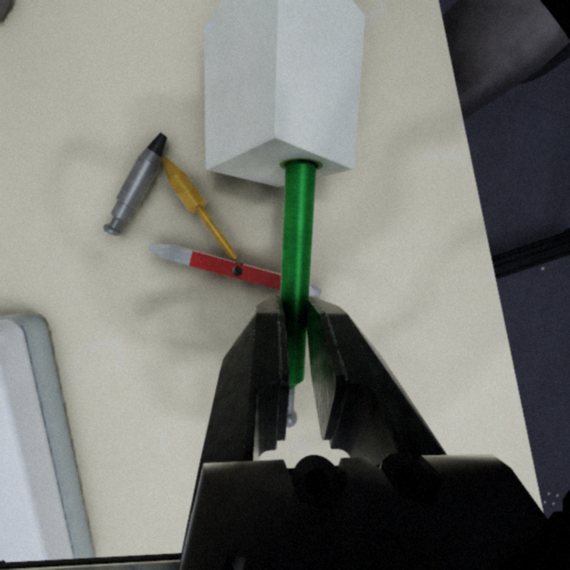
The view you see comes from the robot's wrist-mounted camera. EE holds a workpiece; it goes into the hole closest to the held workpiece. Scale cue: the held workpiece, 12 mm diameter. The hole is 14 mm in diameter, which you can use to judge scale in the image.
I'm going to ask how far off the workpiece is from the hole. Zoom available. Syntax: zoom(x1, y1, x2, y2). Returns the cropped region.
zoom(240, 130, 380, 270)
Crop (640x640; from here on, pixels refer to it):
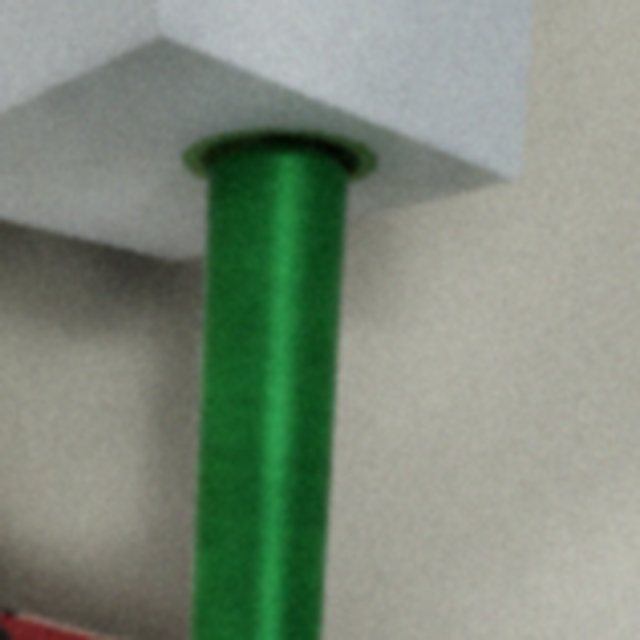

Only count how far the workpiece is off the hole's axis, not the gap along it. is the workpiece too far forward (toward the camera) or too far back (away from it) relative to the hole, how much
too far forward, 2.6 mm

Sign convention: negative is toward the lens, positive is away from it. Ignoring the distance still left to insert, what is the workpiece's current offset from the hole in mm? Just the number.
-2.6

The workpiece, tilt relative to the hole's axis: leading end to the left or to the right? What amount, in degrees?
0°

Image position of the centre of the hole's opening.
[279, 163]

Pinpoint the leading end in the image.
[278, 165]

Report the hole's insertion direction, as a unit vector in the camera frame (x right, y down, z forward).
[0.04, -0.99, -0.15]

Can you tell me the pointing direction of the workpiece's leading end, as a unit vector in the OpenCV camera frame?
[0.04, -0.99, -0.14]

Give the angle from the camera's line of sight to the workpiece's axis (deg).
72

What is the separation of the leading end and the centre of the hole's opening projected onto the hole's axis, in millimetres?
1.0

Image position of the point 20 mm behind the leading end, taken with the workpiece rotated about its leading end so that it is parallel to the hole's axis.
[268, 408]

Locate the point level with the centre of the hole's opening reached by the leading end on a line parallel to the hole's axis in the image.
[279, 153]

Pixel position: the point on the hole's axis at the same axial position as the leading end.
[278, 174]

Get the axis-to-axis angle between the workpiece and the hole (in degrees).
1
